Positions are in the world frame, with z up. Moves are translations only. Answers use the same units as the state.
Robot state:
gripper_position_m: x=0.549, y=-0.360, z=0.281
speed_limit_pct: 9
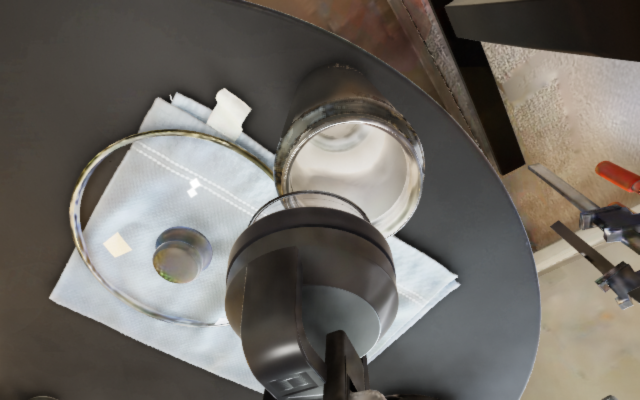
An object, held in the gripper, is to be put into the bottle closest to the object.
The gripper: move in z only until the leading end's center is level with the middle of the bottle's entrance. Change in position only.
x=0.000, y=0.000, z=-0.008

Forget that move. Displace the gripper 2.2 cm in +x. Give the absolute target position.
x=0.571, y=-0.360, z=0.281
